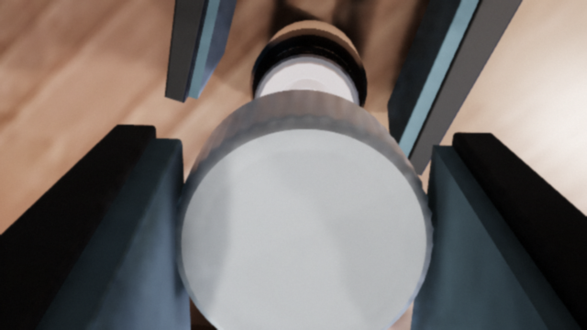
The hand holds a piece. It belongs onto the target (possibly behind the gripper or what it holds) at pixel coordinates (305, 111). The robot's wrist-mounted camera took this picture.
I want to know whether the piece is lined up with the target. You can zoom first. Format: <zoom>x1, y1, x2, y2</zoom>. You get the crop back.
<zoom>160, 0, 490, 330</zoom>
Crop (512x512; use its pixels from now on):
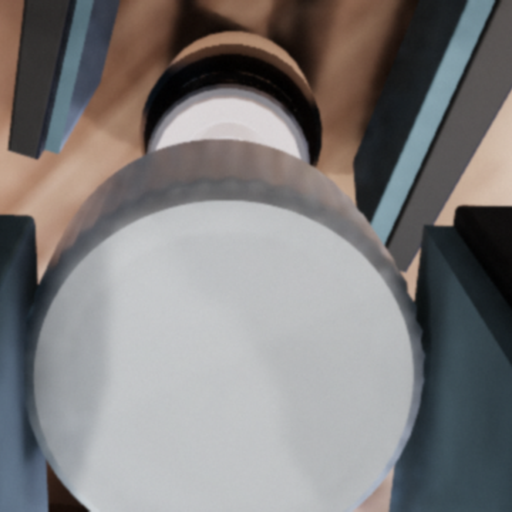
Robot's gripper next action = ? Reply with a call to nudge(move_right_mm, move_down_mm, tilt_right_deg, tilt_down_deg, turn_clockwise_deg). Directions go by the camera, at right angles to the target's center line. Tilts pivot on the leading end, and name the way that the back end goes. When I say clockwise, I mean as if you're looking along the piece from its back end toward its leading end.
nudge(0.0, -3.6, -3, 1, 0)
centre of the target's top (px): (226,172)
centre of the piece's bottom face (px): (217,305)
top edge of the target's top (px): (227,96)
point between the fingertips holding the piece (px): (219,396)
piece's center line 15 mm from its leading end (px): (223,379)
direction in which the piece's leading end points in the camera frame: [-0.02, -0.27, 0.96]
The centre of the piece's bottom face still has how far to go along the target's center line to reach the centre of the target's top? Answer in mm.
Hard to tell from nearly end-on: roughly 28 to 40 mm. A side view would help.
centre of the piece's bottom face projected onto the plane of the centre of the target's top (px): (226,203)
